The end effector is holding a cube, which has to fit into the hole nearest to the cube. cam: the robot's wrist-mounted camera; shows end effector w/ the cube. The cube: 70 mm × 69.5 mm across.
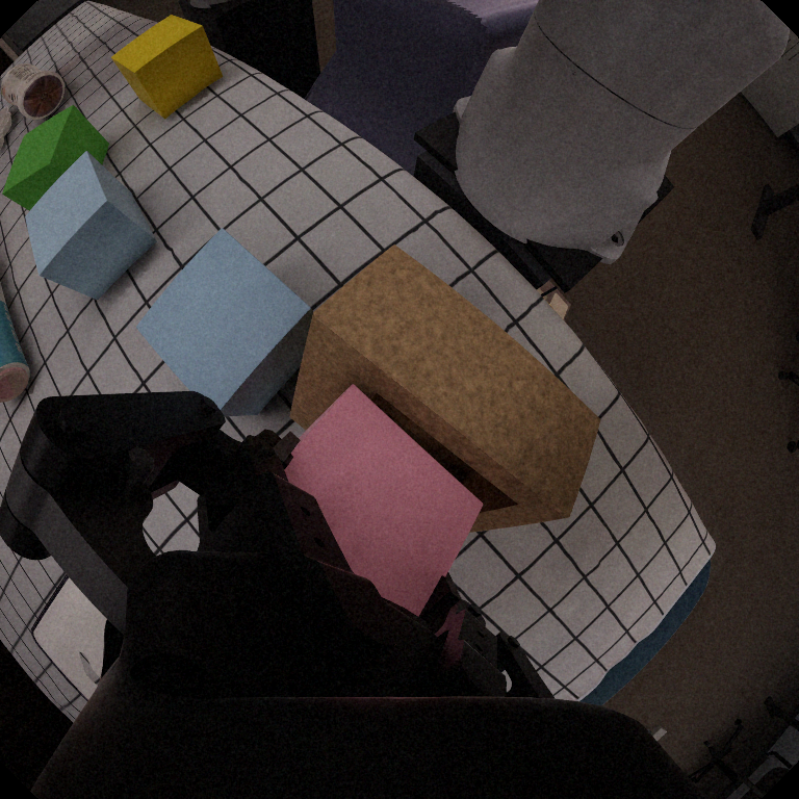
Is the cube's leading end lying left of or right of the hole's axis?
left
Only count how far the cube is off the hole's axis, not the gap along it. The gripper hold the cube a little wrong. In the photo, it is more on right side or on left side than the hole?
Left side
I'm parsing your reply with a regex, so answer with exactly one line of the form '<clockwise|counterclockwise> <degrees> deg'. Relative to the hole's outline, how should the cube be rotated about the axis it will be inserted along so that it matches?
counterclockwise 8 deg
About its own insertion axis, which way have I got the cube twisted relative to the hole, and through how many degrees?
Clockwise, through 8 degrees.
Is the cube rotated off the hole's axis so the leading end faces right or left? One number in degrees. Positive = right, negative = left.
0
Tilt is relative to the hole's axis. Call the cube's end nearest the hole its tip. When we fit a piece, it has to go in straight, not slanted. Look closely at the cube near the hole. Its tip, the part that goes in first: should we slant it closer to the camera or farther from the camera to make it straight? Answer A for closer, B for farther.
A
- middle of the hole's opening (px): [414, 470]
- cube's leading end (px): [381, 465]
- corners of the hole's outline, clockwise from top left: [373, 390], [518, 504], [440, 520], [337, 442]
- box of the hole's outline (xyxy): [337, 390, 518, 520]
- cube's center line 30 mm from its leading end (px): [344, 517]
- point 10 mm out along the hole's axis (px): [402, 487]
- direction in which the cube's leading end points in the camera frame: [0.50, -0.65, 0.57]
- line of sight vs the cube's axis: 65°
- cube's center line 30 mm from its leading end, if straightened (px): [343, 518]
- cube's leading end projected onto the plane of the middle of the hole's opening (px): [388, 455]
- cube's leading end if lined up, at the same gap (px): [407, 480]
